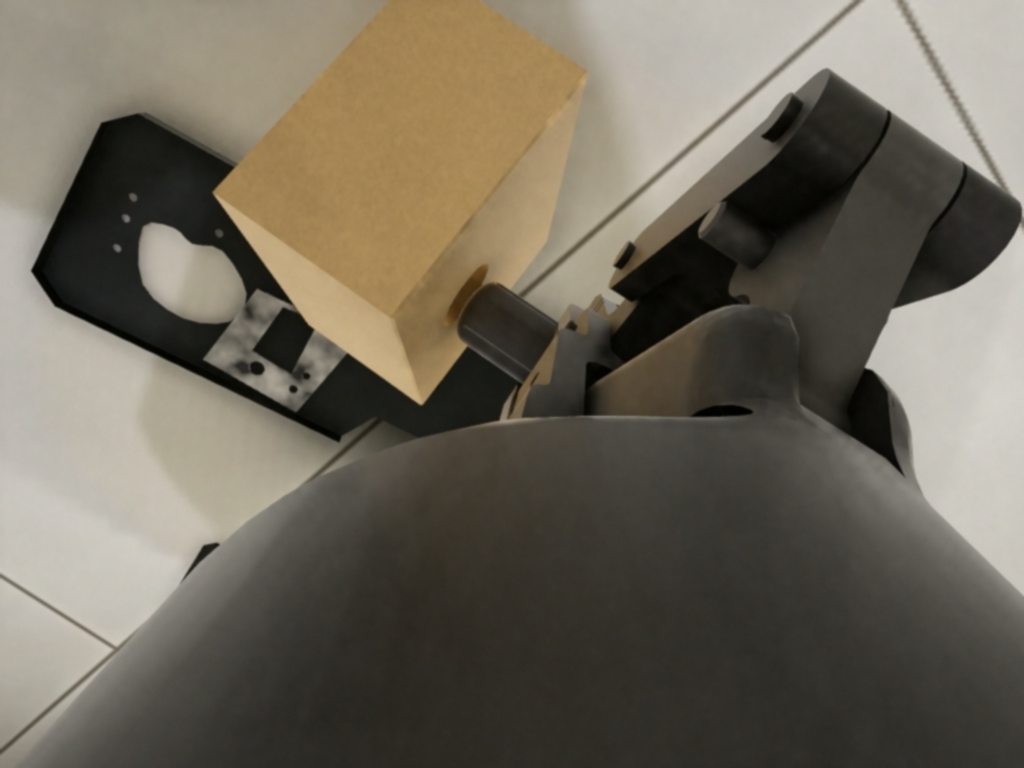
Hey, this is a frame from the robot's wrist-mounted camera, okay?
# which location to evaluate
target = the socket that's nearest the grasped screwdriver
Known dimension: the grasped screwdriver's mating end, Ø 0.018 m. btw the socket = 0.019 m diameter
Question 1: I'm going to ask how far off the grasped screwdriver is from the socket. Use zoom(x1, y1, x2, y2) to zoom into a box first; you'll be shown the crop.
zoom(440, 240, 590, 390)
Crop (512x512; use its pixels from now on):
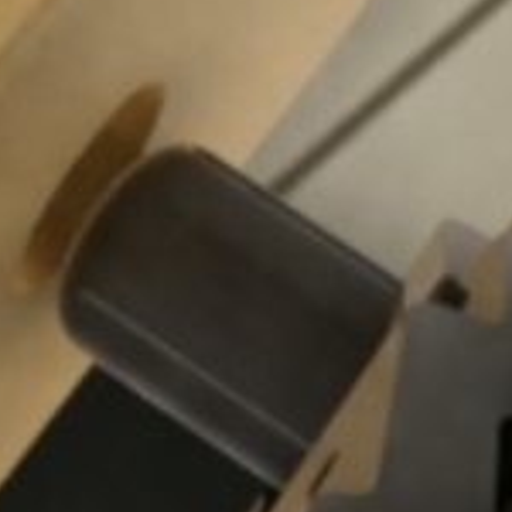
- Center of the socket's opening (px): (90, 188)
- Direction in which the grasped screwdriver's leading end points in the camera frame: [-0.82, -0.57, 0.11]
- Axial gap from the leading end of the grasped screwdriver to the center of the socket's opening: 1 mm
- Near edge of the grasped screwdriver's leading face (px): (83, 209)
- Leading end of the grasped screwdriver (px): (104, 223)

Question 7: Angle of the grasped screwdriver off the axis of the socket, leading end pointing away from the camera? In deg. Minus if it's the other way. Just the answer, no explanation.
1

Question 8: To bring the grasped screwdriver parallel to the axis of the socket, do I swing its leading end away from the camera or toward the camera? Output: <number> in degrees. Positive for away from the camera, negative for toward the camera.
-1
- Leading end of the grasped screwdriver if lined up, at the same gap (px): (105, 198)
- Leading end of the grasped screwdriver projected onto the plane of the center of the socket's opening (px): (89, 213)

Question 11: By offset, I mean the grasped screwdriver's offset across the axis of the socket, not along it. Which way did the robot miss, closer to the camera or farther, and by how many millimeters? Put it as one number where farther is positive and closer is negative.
+5 mm
